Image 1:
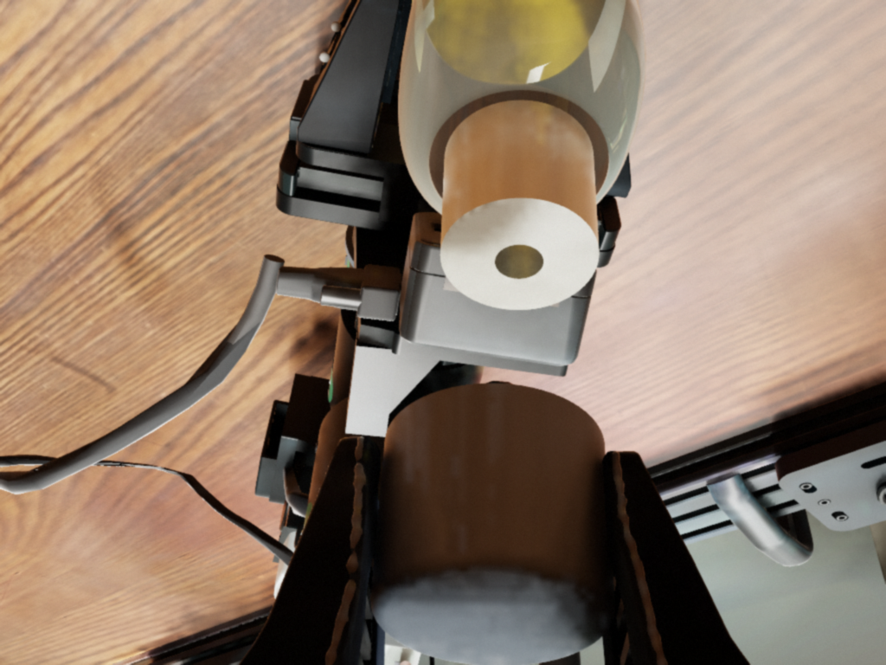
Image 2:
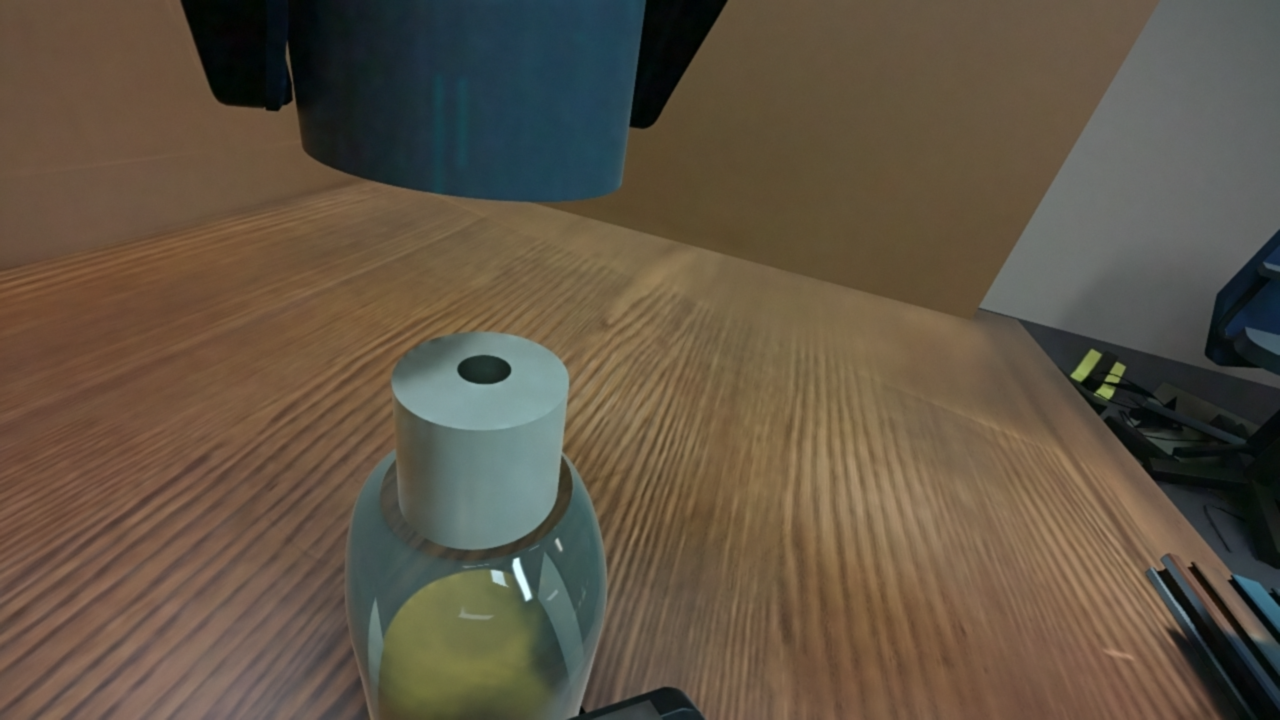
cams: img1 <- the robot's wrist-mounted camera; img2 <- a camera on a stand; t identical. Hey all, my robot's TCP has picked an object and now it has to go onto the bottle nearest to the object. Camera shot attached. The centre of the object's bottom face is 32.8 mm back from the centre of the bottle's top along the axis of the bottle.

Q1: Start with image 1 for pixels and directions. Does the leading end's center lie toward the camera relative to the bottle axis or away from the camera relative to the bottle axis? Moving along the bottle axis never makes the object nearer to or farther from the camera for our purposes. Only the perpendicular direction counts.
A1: away
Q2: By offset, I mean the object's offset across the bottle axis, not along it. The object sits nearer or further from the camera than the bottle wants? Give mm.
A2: Further, 5.9 mm.
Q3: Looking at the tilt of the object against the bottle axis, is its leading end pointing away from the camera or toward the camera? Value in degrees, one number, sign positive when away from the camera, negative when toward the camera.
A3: 1
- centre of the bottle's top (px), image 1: (519, 261)
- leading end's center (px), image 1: (493, 450)
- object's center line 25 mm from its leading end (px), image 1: (491, 613)
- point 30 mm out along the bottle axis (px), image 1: (519, 412)
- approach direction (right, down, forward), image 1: [0.05, -0.77, 0.64]
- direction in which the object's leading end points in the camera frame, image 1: [0.05, -0.75, 0.66]
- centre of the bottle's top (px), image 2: (484, 369)
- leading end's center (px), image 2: (476, 157)
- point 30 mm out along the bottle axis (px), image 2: (489, 169)
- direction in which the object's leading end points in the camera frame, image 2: [-0.17, 0.84, 0.51]
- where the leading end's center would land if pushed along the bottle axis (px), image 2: (473, 396)
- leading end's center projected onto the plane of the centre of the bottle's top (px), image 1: (496, 286)
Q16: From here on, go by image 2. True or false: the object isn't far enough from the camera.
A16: True
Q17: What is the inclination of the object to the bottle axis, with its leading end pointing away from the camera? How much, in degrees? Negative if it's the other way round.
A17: -1
